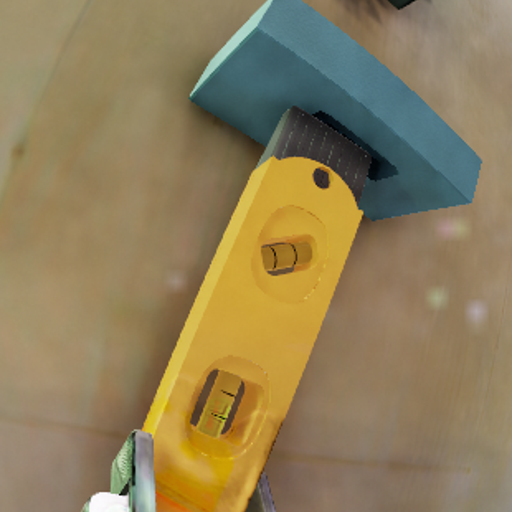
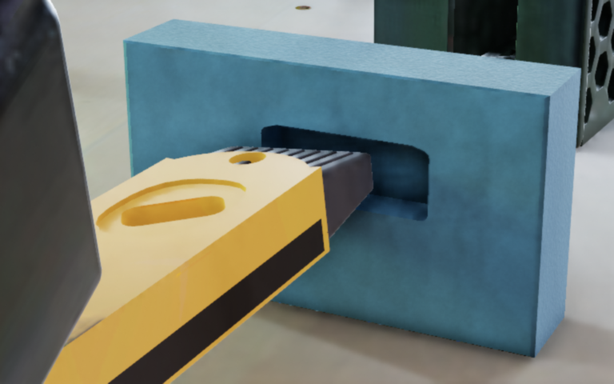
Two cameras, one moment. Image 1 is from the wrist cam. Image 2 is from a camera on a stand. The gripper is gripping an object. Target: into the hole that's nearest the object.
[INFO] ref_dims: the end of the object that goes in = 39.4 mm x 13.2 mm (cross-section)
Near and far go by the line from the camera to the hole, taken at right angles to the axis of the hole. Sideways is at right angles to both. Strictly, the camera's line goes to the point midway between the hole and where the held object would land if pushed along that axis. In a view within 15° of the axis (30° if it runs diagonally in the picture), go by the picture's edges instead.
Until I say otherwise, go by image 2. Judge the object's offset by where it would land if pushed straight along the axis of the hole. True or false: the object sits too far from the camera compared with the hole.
True

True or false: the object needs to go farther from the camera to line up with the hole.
False

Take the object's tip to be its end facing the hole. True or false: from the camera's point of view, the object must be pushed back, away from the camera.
False

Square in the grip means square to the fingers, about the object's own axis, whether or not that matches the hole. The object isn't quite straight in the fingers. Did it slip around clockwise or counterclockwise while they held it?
It slipped around counterclockwise, 5 degrees.

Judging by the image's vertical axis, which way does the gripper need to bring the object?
Down

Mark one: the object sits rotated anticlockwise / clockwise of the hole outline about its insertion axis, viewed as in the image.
anticlockwise

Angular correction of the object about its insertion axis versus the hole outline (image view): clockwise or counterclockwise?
clockwise

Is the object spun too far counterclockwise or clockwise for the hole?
Counterclockwise
